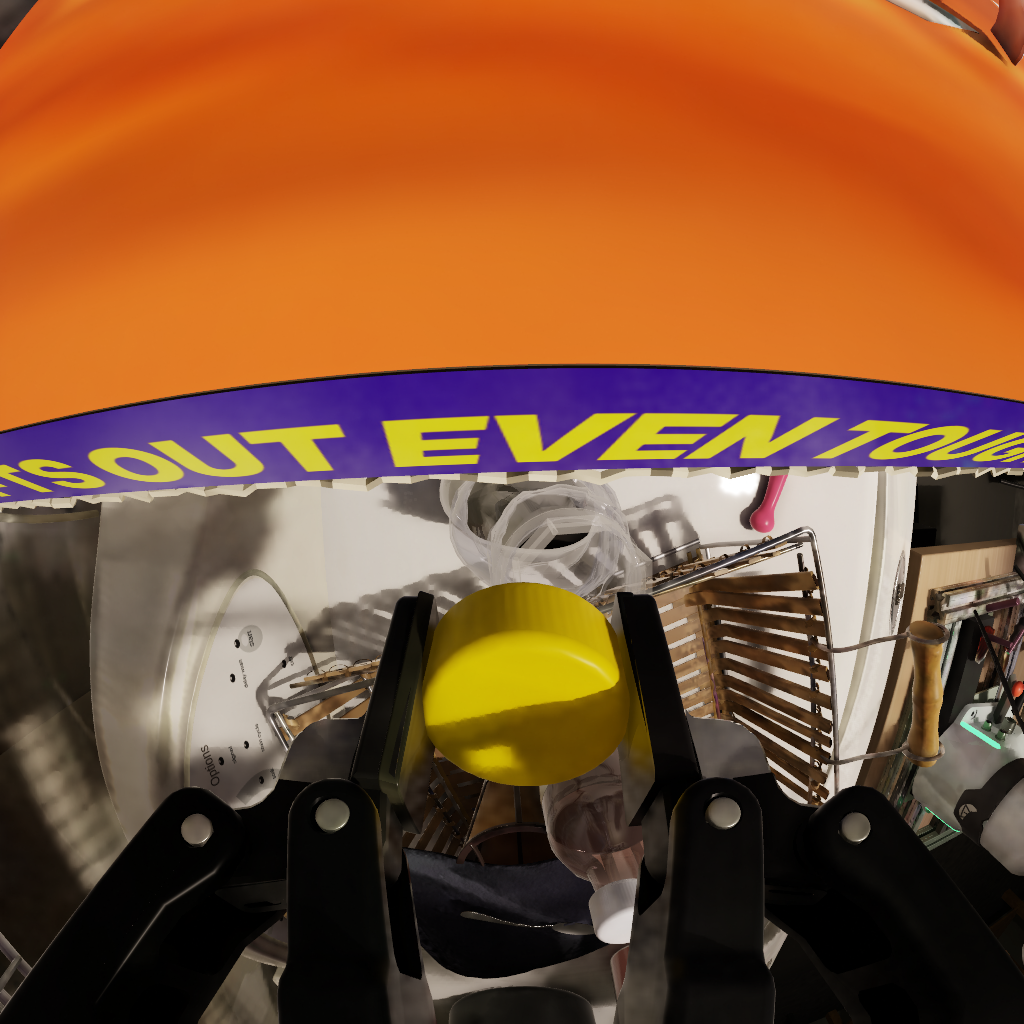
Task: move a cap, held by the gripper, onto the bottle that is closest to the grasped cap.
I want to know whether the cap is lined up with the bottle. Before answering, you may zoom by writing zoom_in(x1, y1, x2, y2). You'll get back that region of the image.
zoom_in(330, 410, 790, 870)
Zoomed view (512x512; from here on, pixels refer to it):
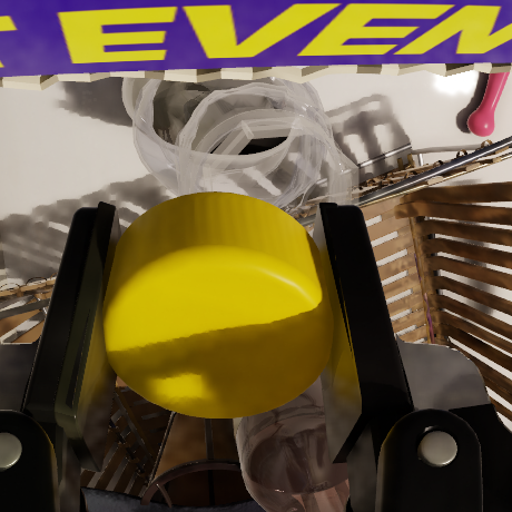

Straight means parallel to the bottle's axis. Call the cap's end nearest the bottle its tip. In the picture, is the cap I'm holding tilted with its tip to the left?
No

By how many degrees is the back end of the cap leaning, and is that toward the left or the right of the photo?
7°, toward the left.

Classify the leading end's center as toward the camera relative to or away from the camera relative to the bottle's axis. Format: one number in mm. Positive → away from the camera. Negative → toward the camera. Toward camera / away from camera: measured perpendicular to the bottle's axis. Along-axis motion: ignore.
+5

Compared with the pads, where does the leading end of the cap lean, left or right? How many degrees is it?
right, 1°

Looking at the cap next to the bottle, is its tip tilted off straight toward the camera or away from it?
Its tip is tilted off toward the camera.

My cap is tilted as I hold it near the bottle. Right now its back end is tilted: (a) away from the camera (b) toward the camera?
a
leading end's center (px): (218, 282)
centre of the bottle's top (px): (284, 205)
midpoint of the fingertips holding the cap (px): (217, 246)
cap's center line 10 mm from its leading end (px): (217, 323)
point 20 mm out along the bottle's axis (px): (306, 246)
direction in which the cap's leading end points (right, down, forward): [0.03, -0.38, 0.92]
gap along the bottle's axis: 11 mm
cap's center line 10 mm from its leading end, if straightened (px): (221, 310)
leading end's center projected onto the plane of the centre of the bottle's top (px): (214, 256)
